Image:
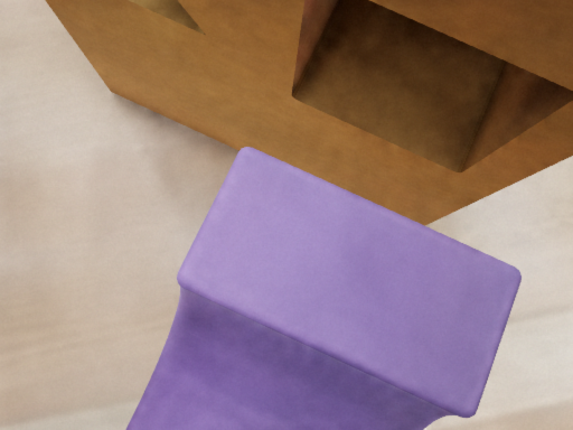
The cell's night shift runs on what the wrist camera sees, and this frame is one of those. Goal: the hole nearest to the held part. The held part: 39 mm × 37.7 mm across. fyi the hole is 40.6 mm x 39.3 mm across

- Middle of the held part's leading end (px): (353, 231)
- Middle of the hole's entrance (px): (401, 96)
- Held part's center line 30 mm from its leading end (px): (274, 416)
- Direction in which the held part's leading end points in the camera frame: [0.41, -0.89, 0.21]
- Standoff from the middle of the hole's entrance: 26 mm
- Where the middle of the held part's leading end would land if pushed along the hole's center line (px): (413, 94)
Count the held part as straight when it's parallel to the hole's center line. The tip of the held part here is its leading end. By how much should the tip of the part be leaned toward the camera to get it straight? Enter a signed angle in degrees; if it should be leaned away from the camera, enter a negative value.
2°
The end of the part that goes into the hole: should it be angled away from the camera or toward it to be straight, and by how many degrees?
Toward the camera, 2°
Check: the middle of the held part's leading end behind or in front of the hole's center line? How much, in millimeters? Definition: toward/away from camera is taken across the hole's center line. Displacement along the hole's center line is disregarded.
In front, 2 mm
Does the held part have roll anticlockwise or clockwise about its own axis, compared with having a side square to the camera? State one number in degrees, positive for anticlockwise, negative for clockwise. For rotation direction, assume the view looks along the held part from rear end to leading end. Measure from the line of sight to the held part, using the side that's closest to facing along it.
-6
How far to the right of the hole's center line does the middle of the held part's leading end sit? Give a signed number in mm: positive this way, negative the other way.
2
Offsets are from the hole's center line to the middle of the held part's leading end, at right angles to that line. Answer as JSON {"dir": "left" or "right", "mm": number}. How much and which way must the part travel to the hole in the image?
{"dir": "left", "mm": 2}
